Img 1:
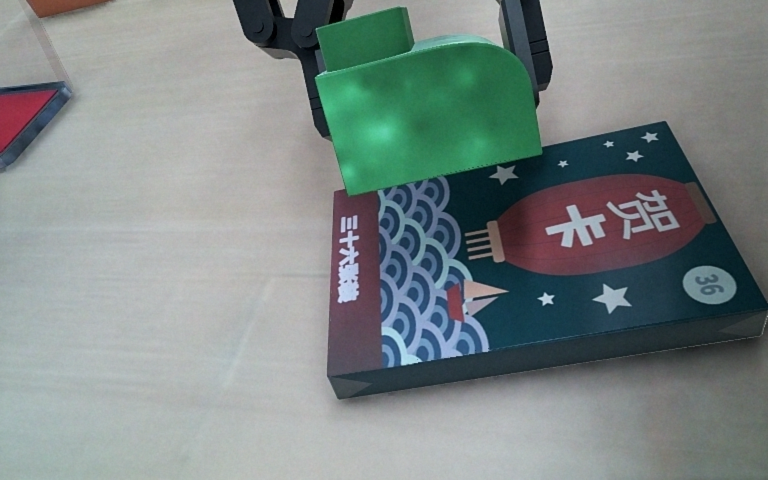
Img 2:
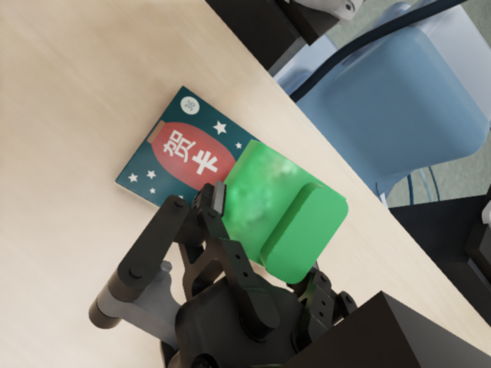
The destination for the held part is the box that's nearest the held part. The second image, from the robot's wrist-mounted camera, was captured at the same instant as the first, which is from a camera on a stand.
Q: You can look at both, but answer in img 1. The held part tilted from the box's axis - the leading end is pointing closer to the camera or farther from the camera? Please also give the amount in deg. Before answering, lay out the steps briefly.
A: If it were straight, the held part would be seen about 50° from end-on
It's seen about 77° from end-on
Its rear end leans 77 - 50 = 27° farther from the camera, so its leading end points closer to the camera
=> 27 deg closer
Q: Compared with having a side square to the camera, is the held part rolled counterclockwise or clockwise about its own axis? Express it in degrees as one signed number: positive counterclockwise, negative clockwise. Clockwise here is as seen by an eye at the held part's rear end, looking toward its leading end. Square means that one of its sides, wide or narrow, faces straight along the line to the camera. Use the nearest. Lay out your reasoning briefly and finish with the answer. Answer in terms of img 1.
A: Across its leading end, its midline runs from [358, 172] to [527, 134]
Square to the camera, that would run from [358, 173] to [527, 134]
So it's rolled about 2° clockwise
=> -2
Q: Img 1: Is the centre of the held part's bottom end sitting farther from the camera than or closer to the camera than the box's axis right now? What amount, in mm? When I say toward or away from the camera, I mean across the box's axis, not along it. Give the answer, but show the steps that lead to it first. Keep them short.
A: Img 1: leading end at [441, 154], box at [510, 237]
Img 2: leading end at [262, 199], box at [230, 179]
Let g be the gap along the axis, d the offset away from img 1's camera, and s the offset to the right in img 1
s ≈ -18.9 mm
In img 1 it looks 33.5 mm out along the axis: 0.65 g + 0.76 d + 0.05 s = 33.5
In img 2 it looks 13.5 mm out along the axis: 0.43 g - 0.77 d - 0.48 s = 13.5
Solving: g = 36.1 mm, d = 14.4 mm
=> 14.4 mm farther
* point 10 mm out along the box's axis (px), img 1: [507, 220]
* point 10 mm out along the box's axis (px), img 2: [235, 177]
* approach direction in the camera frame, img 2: [-0.42, 0.19, 0.89]
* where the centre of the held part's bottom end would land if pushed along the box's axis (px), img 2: [242, 206]
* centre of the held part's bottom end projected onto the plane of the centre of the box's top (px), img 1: [457, 220]
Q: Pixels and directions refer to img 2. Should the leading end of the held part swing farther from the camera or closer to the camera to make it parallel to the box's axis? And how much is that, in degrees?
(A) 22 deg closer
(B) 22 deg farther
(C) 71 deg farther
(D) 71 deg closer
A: A
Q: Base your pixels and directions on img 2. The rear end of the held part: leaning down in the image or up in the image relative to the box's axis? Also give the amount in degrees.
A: 16 deg down
